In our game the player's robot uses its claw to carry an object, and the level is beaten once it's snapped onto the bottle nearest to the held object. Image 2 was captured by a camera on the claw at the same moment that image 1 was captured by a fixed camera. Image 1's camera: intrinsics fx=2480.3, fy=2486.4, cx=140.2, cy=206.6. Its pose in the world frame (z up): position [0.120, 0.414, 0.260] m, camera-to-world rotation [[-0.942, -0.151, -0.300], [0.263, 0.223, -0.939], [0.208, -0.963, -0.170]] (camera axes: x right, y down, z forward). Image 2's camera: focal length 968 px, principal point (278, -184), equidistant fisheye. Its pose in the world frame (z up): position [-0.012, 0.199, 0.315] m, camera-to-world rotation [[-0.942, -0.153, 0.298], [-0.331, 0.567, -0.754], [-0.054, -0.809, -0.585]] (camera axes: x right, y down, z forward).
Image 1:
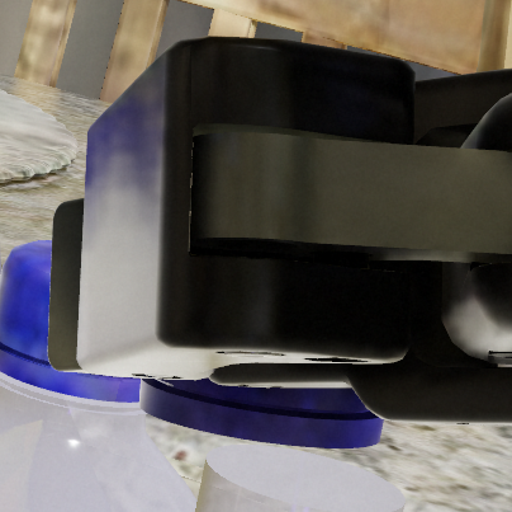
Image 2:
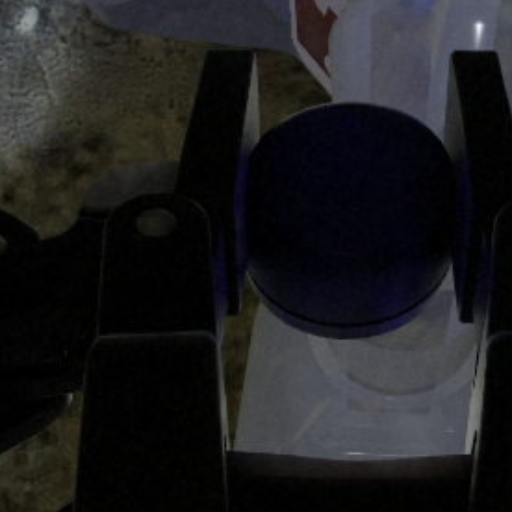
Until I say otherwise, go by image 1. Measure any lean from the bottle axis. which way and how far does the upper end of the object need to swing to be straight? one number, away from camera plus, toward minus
-5.0°

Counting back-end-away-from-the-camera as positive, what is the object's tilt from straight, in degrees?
5.0 degrees

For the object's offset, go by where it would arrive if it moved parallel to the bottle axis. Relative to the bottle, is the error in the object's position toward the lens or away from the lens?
Toward the lens

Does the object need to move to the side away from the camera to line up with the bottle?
Yes

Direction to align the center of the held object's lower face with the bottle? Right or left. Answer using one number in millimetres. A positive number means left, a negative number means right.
-7.3

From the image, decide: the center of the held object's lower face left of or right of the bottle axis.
Left

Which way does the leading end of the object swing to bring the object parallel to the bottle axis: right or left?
Left

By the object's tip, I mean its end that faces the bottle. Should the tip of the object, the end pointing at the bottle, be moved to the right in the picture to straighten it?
No
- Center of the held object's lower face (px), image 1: (258, 422)
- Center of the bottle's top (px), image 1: (305, 477)
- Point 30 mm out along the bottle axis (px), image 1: (358, 251)
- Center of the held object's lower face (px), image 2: (348, 252)
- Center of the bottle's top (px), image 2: (406, 275)
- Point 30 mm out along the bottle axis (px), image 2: (417, 172)
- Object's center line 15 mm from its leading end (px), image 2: (348, 192)
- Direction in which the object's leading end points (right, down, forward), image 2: [0.05, 0.87, 0.49]
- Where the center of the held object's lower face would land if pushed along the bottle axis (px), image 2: (348, 273)
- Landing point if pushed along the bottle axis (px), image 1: (247, 474)

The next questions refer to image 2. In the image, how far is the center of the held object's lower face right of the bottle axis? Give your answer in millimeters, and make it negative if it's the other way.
-8.9

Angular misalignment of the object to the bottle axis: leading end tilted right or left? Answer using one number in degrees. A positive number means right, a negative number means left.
0.6
